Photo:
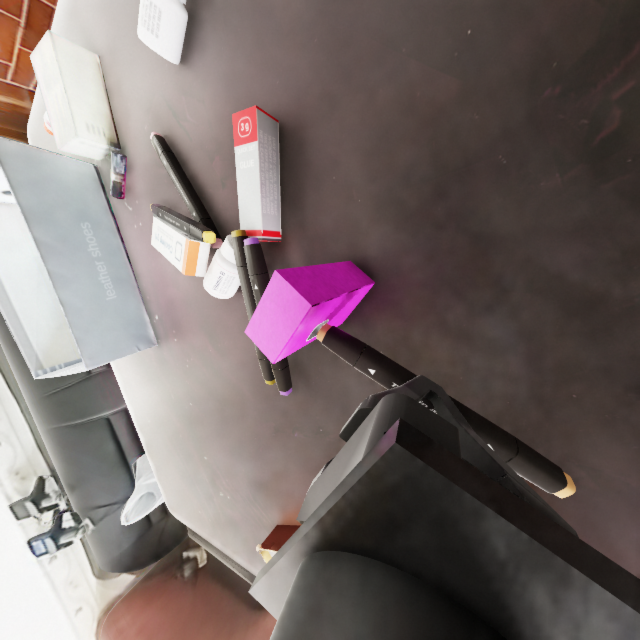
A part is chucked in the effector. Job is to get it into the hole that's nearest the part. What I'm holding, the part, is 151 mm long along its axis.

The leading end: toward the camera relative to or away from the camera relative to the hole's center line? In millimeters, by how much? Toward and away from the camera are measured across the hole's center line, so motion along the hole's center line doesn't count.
Unclear from this view: somewhere between 10.0 mm toward and 4.0 mm away. I'd look again from closer, or from another side.
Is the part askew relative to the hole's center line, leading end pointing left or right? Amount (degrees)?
left, 12°
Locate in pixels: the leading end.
(320, 330)
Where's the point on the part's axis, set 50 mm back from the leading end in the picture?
(388, 373)
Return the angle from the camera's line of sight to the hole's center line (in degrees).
78°
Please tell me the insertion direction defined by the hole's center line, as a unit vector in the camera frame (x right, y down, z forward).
[-0.69, -0.68, 0.23]
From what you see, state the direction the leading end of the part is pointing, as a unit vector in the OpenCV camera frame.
[-0.82, -0.52, 0.23]
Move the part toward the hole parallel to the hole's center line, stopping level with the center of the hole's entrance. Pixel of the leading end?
(318, 328)
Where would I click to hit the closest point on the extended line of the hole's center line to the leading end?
(319, 332)
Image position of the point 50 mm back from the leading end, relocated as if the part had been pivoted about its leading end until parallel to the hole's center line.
(377, 387)
